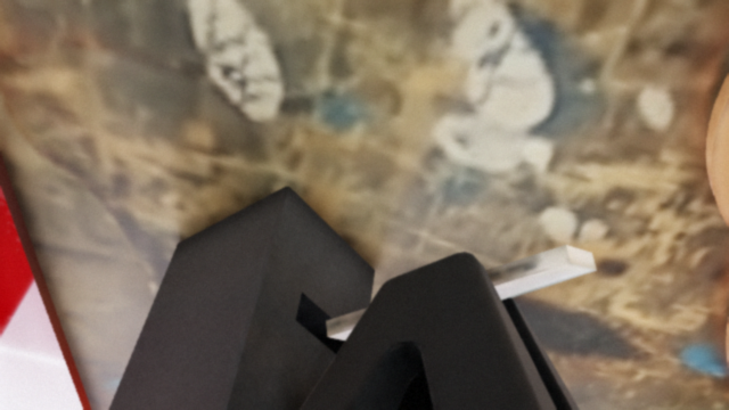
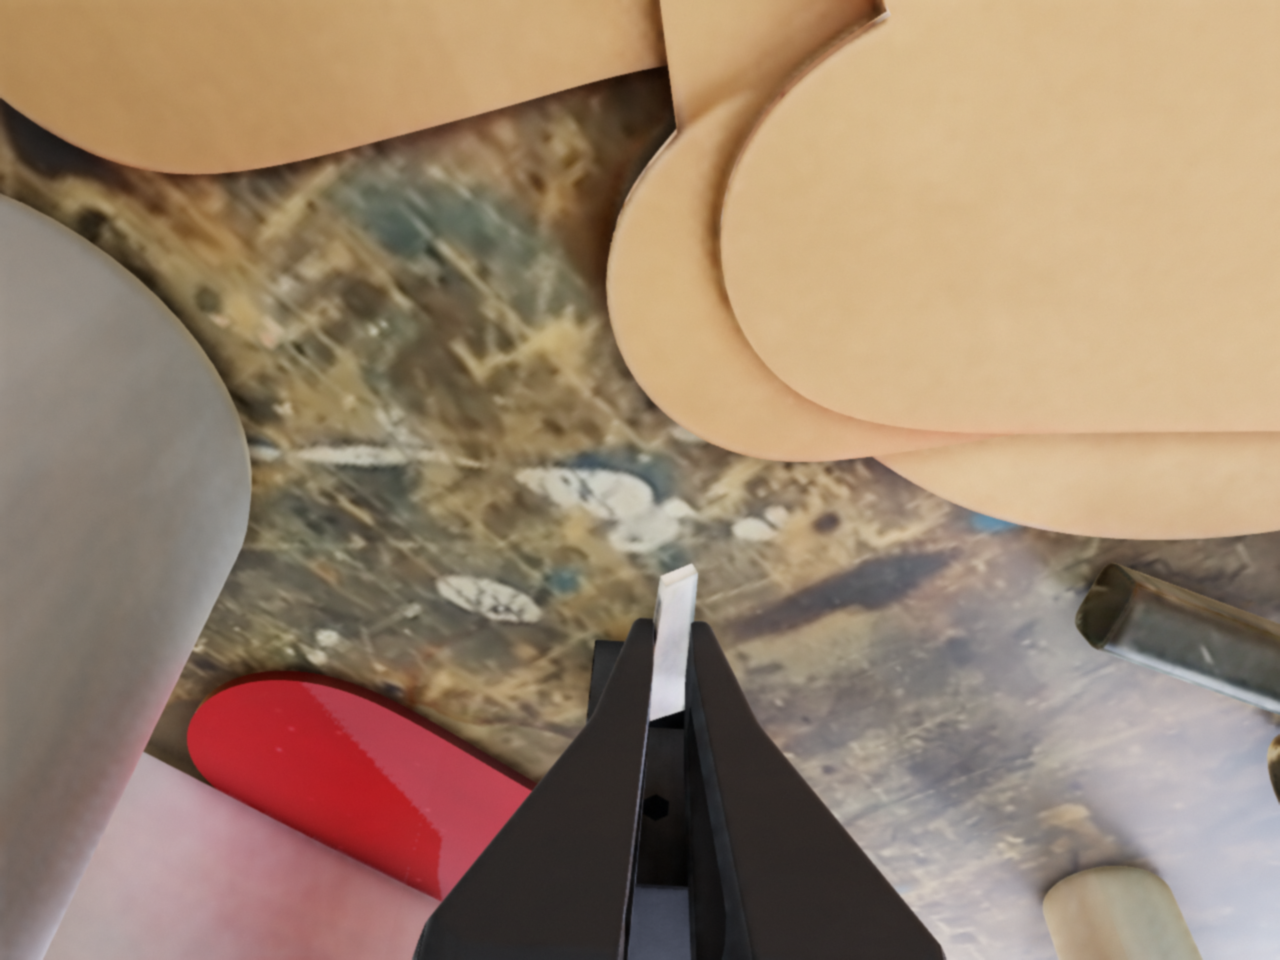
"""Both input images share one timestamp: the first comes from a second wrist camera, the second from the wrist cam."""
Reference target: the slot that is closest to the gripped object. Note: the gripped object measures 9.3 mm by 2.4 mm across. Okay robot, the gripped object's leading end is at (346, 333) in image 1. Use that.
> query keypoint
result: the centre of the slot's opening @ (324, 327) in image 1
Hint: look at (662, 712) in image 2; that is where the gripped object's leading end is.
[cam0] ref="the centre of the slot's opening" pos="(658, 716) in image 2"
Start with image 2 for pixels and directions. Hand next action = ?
Turn the gripped object 25 degrees clockwise, as seen from its tail end. Shift the gripped object 2 mm farther from the camera. Then guide it straight in.

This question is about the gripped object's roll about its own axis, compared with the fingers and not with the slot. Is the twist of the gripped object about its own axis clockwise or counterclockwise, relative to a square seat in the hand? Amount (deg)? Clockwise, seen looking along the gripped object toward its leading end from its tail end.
counterclockwise, 24 degrees

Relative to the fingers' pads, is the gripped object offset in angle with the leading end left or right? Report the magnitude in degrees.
left, 1 degree

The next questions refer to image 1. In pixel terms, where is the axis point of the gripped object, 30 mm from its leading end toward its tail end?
(529, 274)

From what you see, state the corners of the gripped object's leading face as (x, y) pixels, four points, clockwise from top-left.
(325, 320), (363, 330), (365, 345), (327, 336)

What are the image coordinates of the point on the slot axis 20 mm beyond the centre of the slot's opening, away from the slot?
(433, 285)

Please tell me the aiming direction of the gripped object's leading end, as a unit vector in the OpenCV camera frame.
[-0.80, 0.34, 0.50]

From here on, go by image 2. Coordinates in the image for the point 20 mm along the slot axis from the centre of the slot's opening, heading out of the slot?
(664, 646)

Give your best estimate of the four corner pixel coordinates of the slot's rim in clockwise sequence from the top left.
(628, 703), (689, 707), (689, 729), (626, 725)

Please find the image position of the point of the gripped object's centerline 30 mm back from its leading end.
(674, 604)

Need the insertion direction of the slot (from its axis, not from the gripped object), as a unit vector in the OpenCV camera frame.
[-0.04, 0.81, 0.59]

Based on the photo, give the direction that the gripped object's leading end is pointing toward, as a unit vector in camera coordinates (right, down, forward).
[-0.06, 0.78, 0.62]

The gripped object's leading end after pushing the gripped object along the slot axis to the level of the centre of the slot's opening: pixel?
(660, 726)

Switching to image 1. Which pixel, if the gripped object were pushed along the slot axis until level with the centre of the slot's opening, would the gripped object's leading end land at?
(324, 342)
